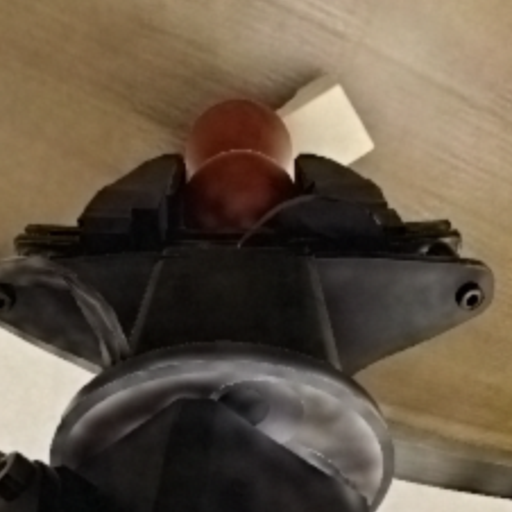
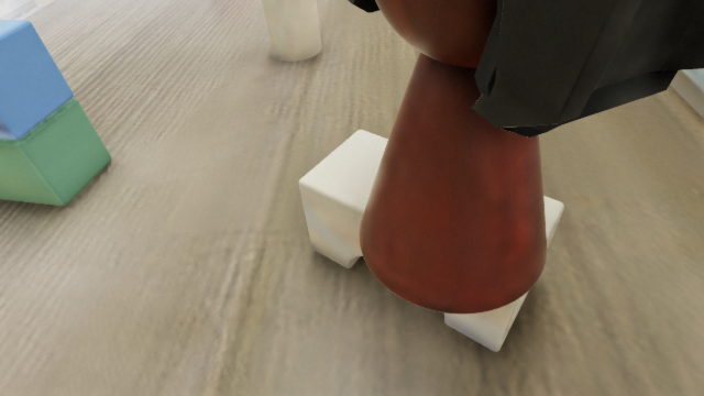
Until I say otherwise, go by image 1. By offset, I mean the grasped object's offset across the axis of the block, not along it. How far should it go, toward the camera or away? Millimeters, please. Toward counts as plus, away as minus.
-7 mm
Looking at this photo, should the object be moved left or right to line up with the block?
It should be moved right.
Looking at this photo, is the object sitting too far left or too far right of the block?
It's sitting too far left.
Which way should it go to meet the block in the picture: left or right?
Right
